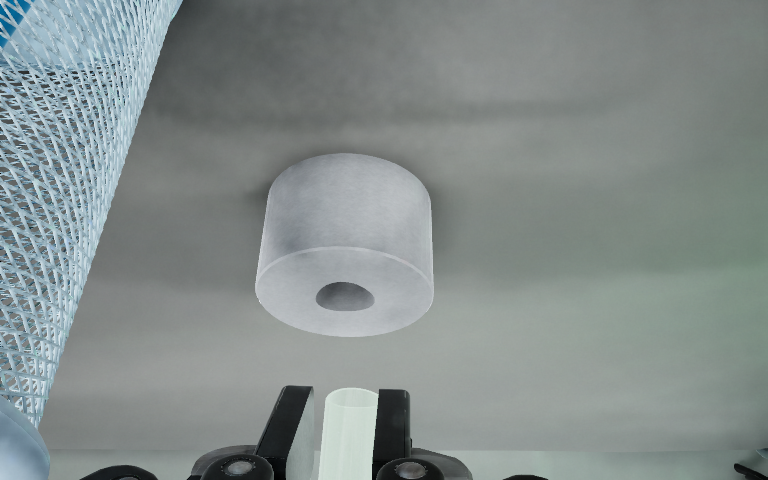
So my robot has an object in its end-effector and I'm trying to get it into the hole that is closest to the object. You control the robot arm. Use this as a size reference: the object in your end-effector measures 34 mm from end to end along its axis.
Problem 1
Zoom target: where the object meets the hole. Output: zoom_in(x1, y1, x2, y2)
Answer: zoom_in(210, 180, 510, 480)
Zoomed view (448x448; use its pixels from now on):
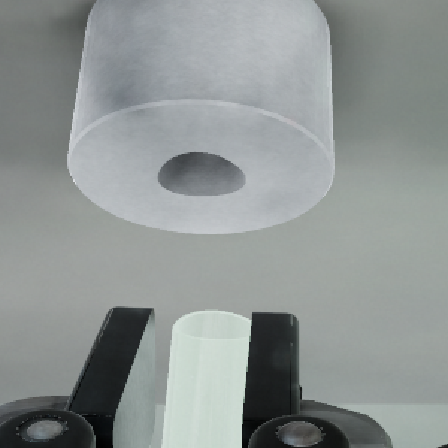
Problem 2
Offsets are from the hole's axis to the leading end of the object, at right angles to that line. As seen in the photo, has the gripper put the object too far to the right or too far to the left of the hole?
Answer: It has put it too far to the right.
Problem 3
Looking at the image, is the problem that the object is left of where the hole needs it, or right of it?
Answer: It's right of it.
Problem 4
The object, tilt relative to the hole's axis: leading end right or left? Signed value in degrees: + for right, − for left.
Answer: 1.1
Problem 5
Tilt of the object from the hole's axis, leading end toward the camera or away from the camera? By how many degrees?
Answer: Toward, 1.3 degrees
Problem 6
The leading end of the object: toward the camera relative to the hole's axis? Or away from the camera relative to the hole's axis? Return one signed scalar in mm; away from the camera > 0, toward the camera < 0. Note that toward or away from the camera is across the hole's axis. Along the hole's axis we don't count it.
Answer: 5
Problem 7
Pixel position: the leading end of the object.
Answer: (216, 327)
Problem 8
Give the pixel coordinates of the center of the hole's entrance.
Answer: (201, 176)
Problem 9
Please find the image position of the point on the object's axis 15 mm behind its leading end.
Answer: (211, 417)
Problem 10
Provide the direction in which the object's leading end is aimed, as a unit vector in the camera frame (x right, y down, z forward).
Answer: [0.04, -0.83, 0.55]
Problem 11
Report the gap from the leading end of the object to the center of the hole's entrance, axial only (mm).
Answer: 26 mm
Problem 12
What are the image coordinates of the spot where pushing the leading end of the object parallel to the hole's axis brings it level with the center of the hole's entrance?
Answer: (222, 191)
